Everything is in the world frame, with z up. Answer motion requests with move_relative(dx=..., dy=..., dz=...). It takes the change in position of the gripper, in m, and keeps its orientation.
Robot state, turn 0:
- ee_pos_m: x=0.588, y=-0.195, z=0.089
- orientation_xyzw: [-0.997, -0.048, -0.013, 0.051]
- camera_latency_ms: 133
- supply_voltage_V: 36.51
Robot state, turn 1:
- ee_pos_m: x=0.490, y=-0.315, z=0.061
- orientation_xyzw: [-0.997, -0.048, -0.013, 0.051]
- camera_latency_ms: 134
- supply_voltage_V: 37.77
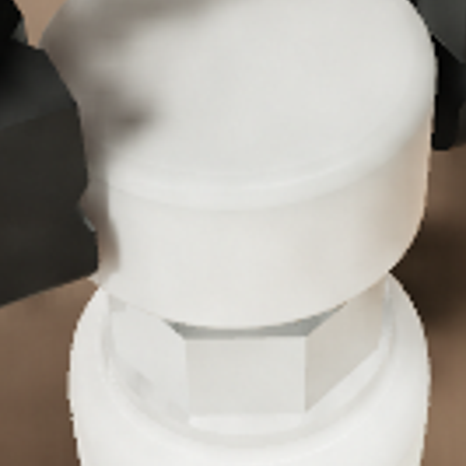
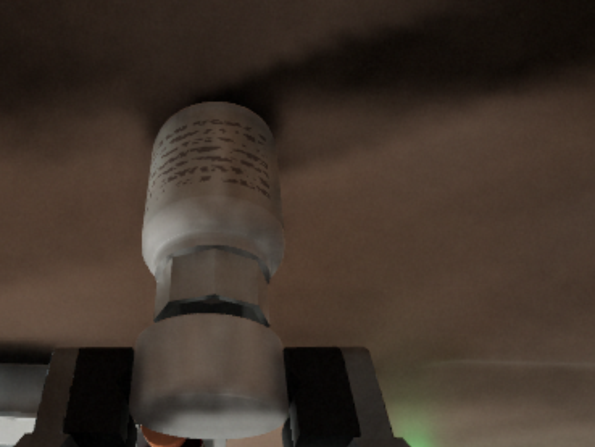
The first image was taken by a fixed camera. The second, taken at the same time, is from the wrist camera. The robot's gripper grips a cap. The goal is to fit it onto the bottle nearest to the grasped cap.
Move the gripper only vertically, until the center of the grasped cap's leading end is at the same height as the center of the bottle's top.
move_relative(dx=0.000, dy=0.000, dz=-0.006)
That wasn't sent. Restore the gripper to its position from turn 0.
move_relative(dx=0.098, dy=0.120, dz=0.028)
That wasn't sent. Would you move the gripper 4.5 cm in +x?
move_relative(dx=0.045, dy=0.000, dz=0.000)
